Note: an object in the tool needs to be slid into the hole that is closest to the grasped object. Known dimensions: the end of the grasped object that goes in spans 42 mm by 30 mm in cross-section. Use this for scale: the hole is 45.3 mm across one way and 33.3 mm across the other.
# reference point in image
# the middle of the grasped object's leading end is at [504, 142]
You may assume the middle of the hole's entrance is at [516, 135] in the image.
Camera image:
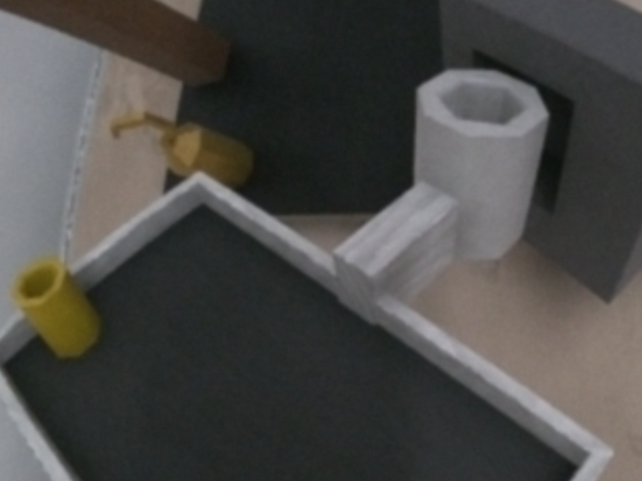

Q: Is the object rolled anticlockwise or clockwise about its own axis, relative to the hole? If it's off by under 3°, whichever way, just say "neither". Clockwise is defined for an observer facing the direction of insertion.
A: neither
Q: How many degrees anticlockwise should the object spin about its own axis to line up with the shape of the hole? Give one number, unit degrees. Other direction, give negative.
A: -1
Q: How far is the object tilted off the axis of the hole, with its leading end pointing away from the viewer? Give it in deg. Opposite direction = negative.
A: +11
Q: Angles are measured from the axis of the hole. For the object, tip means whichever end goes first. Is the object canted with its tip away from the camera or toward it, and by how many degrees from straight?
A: Tip away from the camera, 11°
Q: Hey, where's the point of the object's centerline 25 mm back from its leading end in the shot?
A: [452, 183]
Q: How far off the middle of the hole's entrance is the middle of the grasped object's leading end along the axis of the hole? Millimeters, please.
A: 5.2 mm
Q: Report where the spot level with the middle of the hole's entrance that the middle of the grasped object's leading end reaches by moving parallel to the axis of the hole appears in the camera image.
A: [516, 133]
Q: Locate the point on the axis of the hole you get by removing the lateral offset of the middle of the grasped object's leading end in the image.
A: [505, 144]
